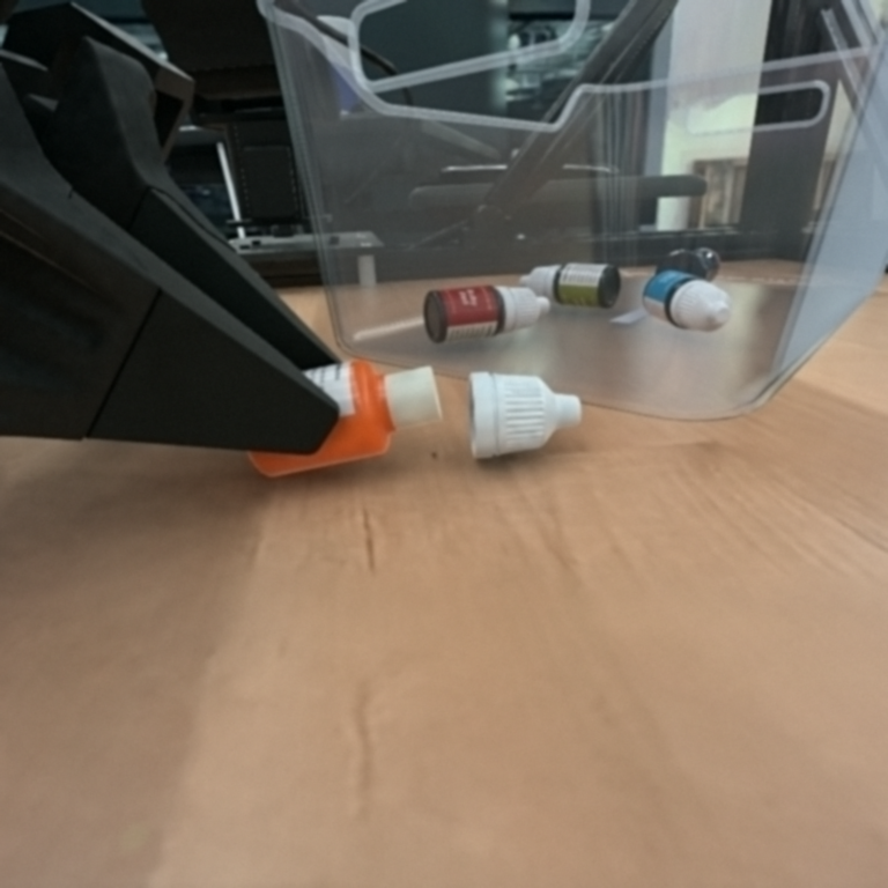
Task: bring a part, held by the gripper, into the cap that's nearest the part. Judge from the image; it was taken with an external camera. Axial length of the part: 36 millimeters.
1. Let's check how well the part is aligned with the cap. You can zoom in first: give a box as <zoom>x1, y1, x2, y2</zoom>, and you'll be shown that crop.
<zoom>320, 290, 540, 510</zoom>
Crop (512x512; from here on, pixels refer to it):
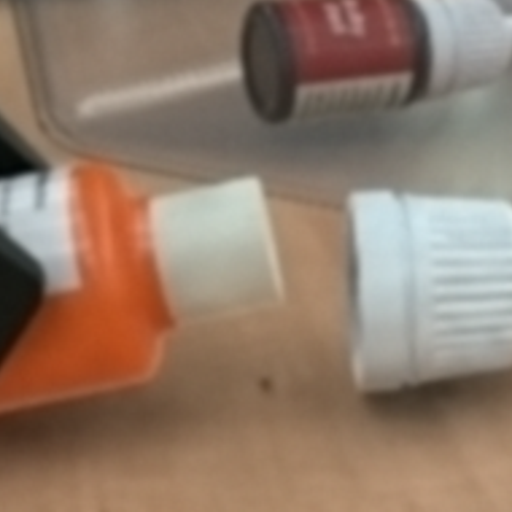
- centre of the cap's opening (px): [353, 292]
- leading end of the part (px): [269, 240]
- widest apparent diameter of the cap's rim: 166 px
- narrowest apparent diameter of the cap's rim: 11 px
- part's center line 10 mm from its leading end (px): [153, 264]
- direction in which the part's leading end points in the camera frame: [0.98, -0.20, -0.06]
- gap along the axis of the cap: 7.1 mm
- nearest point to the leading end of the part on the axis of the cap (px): [272, 296]
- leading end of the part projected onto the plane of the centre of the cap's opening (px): [354, 236]
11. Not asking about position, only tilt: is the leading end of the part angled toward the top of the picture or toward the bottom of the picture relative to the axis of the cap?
up
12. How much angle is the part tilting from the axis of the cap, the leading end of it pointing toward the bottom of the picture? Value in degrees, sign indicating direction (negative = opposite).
-9
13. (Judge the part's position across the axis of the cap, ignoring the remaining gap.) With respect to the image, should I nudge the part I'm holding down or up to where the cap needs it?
down
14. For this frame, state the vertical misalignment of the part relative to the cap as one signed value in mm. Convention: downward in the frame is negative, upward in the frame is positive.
+4.7 mm
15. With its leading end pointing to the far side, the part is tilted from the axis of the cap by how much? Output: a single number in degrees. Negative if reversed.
-4
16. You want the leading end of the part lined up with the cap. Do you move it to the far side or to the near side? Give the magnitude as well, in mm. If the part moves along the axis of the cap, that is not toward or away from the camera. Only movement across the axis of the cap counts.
Unclear from this view: probably between 5.0 mm to the near side and 9.0 mm to the far side. A closer look or another angle would help.
